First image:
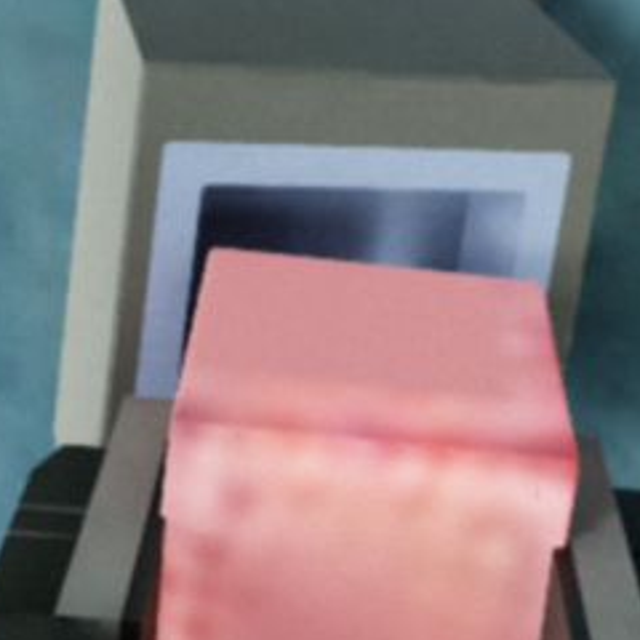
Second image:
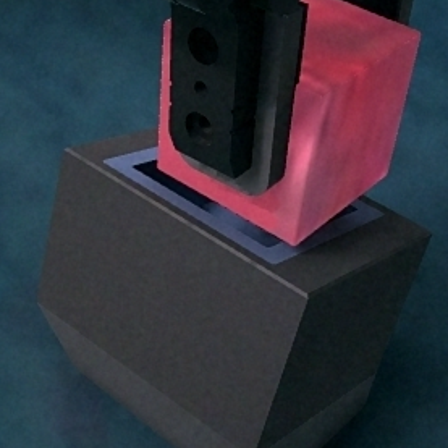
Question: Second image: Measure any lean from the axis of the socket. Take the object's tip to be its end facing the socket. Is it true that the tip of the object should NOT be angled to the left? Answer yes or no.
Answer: no
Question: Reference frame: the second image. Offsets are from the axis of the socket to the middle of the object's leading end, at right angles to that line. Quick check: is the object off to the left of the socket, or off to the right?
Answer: It's off to the right.
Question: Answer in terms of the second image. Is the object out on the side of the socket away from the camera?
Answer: No
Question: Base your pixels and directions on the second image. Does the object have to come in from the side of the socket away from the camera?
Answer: No
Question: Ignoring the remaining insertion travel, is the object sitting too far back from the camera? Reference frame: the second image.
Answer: No.
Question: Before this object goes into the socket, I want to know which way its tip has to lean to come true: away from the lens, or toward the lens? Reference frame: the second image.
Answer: Toward the lens
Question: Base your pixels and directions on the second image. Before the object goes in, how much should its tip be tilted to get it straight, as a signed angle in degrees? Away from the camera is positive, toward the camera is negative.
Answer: -13°
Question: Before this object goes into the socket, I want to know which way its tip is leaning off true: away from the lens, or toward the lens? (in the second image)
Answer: Away from the lens
